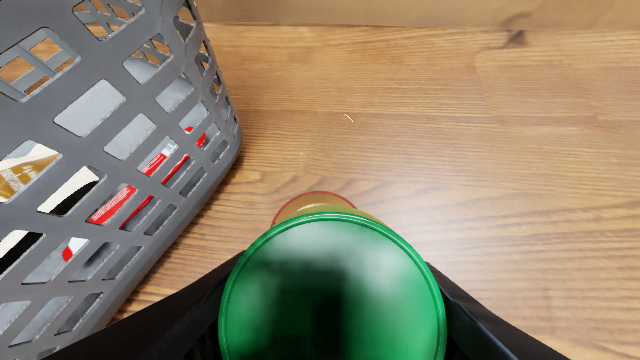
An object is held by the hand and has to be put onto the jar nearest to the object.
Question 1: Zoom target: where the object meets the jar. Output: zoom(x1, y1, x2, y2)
zoom(230, 90, 500, 360)
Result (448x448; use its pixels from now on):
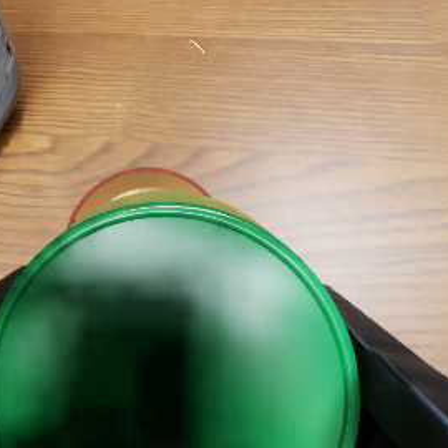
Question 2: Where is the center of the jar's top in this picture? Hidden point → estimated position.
(145, 245)
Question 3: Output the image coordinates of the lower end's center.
(165, 338)
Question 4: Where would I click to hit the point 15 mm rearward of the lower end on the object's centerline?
(166, 376)
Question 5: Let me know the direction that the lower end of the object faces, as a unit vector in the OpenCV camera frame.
[0.04, 0.03, 1.00]
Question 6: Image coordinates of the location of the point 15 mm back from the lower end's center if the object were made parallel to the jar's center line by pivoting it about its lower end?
(164, 341)
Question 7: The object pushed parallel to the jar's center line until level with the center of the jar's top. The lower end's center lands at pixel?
(168, 333)
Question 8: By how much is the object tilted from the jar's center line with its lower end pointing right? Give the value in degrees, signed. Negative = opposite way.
-1.1
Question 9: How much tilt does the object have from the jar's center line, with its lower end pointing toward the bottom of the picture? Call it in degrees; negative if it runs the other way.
-22.9
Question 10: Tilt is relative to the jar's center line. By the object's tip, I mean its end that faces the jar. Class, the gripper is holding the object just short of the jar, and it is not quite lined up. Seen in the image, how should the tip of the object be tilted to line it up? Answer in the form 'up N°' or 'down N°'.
down 22.9°
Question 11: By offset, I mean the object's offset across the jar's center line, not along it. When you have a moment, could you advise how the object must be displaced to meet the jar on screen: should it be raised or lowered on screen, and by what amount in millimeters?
Raised, 27.6 mm
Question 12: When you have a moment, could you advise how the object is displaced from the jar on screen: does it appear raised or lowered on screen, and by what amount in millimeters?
Lowered, 27.6 mm
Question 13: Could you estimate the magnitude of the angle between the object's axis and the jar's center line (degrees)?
22.9°
